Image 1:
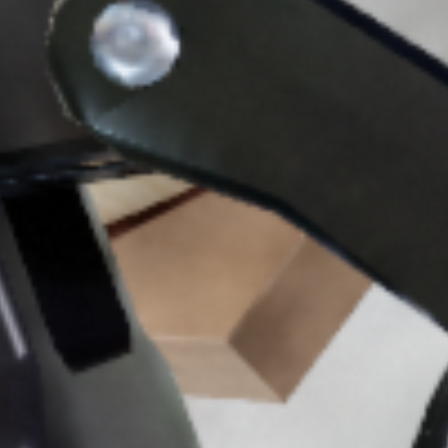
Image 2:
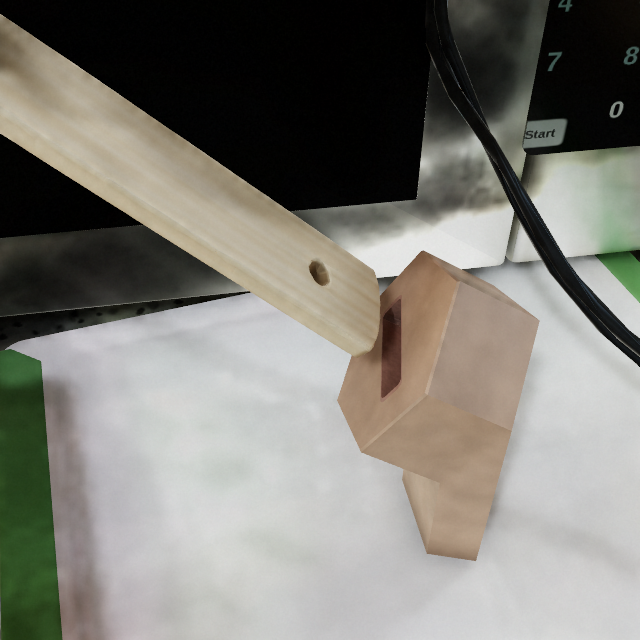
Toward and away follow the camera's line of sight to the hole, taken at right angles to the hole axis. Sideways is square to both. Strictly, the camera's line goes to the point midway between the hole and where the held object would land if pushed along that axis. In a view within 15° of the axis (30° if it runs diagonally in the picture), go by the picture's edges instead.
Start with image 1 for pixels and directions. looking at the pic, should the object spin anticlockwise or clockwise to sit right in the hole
anticlockwise
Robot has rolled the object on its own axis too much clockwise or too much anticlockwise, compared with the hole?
clockwise
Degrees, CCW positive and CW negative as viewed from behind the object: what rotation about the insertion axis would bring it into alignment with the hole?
5°
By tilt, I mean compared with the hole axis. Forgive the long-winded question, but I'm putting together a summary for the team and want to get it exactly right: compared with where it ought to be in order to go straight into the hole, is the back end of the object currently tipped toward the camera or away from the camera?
Toward
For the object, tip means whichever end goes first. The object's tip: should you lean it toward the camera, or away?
toward
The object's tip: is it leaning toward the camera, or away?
away
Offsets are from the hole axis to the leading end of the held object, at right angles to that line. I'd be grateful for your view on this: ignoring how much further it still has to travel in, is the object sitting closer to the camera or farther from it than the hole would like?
closer
